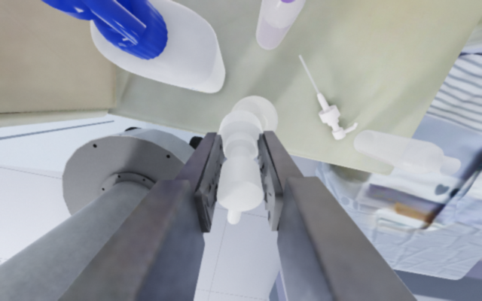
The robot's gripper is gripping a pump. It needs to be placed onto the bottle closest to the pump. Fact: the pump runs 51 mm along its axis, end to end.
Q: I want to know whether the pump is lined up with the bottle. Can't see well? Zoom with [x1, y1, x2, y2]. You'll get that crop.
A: [120, 50, 310, 240]
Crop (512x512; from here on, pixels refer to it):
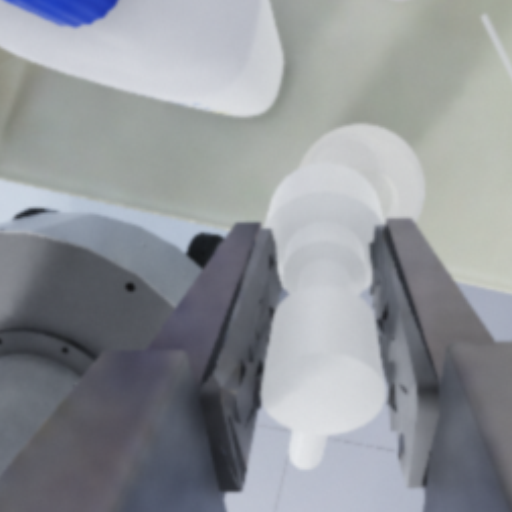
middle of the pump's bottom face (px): (325, 215)
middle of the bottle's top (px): (362, 197)
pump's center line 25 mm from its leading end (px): (323, 283)
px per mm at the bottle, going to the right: 3.1
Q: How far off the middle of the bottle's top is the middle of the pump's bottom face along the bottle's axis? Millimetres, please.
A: Can't tell exactly from nearly end-on: about 34 to 49 mm. A look from the side would help.
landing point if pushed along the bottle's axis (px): (326, 195)
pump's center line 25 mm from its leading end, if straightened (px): (324, 240)
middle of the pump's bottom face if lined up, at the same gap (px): (375, 219)
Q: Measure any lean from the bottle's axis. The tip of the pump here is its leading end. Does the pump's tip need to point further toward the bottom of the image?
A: Yes
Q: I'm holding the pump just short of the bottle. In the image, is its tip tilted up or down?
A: Up
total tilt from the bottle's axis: 19.0°
